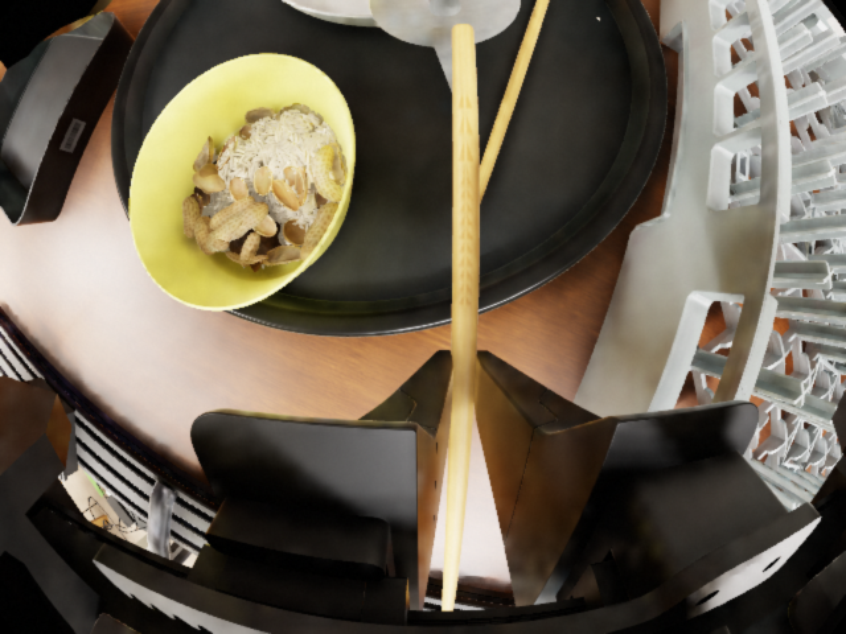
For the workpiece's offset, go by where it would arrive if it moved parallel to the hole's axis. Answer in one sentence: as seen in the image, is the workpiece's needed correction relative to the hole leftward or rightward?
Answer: Its needed correction is leftward.

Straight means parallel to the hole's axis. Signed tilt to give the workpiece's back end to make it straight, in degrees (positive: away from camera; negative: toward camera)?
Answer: -5°

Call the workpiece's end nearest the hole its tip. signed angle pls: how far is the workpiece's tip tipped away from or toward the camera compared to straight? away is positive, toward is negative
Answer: -5°

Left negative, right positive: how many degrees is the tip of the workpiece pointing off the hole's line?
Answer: 2°

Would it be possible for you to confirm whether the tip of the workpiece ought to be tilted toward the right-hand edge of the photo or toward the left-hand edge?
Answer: It ought to be tilted toward the left-hand edge.

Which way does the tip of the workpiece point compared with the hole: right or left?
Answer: Right
